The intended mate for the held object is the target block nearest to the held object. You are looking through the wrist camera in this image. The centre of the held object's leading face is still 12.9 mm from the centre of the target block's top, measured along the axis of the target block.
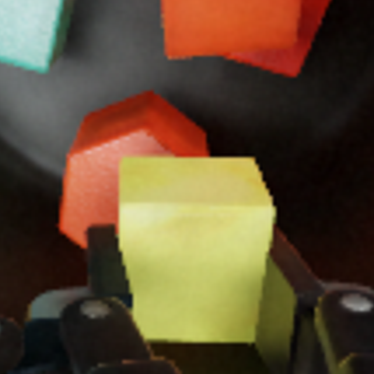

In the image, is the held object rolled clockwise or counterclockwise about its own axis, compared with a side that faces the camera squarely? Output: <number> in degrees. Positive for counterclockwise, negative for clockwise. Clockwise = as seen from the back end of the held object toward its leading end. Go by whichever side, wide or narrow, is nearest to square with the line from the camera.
-12
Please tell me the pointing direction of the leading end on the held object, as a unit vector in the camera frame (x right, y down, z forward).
[0.08, -0.49, 0.87]
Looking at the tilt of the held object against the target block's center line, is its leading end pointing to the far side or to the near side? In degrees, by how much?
Near side, 2°
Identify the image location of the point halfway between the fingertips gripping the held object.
(179, 260)
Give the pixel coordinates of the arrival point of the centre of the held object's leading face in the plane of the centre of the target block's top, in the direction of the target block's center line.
(182, 199)
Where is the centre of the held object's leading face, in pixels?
(182, 219)
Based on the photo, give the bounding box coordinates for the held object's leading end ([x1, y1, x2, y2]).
[117, 154, 254, 279]
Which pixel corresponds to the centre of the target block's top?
(131, 205)
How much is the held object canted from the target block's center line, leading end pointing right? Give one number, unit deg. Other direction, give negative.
-4
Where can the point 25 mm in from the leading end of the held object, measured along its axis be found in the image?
(190, 271)
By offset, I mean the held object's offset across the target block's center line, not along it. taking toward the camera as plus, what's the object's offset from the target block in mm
+2.5 mm
